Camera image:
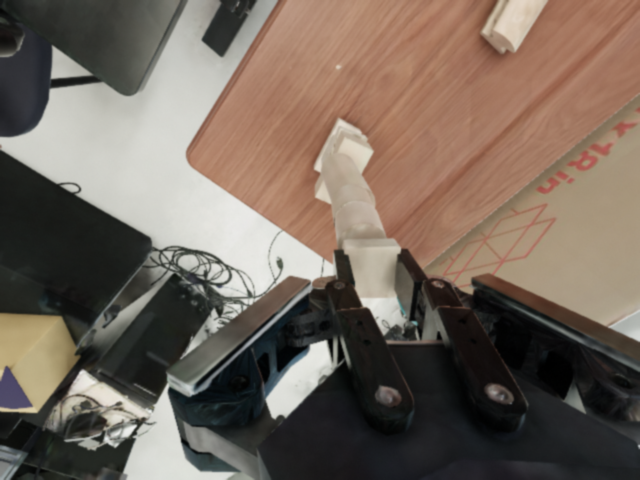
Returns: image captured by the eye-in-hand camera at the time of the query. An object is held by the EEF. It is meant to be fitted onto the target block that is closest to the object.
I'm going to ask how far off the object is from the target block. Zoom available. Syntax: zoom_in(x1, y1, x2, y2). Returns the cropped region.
zoom_in(310, 200, 430, 320)
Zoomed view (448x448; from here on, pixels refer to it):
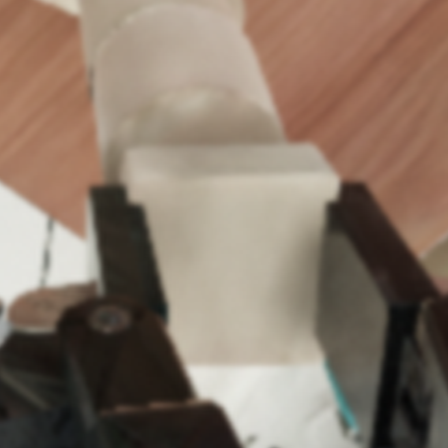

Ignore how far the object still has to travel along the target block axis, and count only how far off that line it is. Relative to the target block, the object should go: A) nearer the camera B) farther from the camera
A

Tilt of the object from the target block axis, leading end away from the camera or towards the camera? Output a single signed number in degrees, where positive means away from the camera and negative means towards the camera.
12

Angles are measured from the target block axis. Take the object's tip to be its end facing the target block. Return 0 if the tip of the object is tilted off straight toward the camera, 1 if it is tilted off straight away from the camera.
1

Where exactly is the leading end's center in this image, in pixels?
x=213, y=235

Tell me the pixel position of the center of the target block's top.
x=196, y=169

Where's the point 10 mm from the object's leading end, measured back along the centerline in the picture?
x=224, y=261

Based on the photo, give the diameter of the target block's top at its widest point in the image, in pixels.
189

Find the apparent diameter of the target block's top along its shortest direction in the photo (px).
156

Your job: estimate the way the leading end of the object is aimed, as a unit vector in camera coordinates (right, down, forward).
[-0.01, -0.32, 0.95]

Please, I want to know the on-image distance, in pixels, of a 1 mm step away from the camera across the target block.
5.5

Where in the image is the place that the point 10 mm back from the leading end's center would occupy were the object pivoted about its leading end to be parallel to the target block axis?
x=224, y=274

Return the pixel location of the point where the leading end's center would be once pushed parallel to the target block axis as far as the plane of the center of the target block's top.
x=209, y=218
